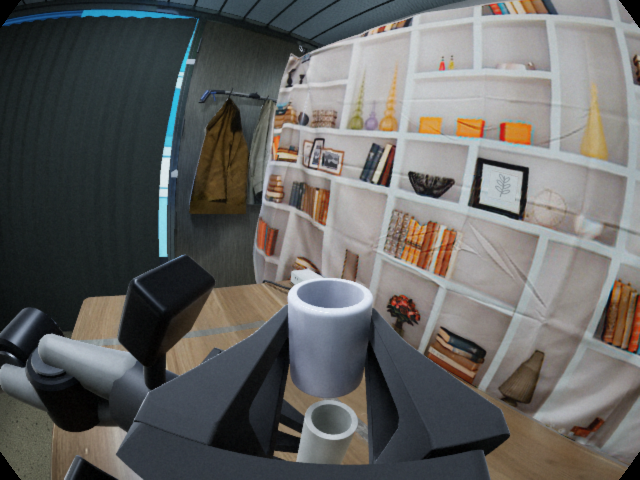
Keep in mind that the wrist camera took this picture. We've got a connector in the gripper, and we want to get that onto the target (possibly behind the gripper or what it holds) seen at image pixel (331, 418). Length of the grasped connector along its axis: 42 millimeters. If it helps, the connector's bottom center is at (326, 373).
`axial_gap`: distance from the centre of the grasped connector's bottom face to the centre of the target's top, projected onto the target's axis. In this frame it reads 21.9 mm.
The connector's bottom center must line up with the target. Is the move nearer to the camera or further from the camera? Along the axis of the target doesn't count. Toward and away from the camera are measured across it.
Nearer

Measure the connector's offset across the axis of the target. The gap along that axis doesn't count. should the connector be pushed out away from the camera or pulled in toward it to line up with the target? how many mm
pulled in toward the camera, 8 mm

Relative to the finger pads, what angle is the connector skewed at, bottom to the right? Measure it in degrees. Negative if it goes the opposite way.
0

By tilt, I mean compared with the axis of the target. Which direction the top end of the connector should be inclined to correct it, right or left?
It should be inclined to the right.

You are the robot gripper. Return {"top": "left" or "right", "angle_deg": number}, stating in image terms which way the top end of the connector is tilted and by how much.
{"top": "left", "angle_deg": 6}

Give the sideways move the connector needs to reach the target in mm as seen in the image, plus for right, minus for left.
+7 mm

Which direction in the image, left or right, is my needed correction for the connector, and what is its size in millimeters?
Right, 7 mm
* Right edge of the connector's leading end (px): (362, 377)
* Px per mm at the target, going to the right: 2.1
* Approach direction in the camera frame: [-0.13, 0.96, 0.23]
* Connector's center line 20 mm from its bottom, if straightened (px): (333, 339)
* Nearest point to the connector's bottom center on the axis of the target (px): (339, 389)
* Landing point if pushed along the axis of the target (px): (320, 403)
